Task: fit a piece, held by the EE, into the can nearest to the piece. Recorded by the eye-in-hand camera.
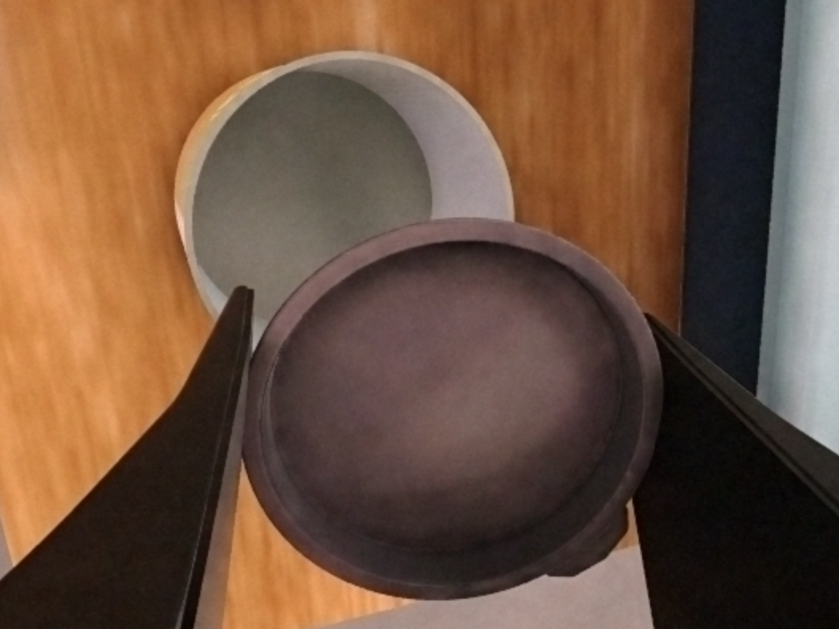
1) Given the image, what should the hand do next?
Tilt the piece's rear end 11.3 degrees right and 7.0 degrees up in the image, pivoting on its leading end. Move the piece 7 mm left and 24 mm up in the image. Then push it straight in.
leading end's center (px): (448, 400)
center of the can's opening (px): (359, 231)
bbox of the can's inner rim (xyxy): [192, 58, 506, 384]
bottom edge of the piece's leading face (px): (445, 547)
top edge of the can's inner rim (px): (354, 57)
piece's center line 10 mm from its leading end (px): (457, 428)
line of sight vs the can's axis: 15.7 degrees
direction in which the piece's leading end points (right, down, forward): [-0.13, -0.42, 0.90]
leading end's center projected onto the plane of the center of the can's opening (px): (395, 351)
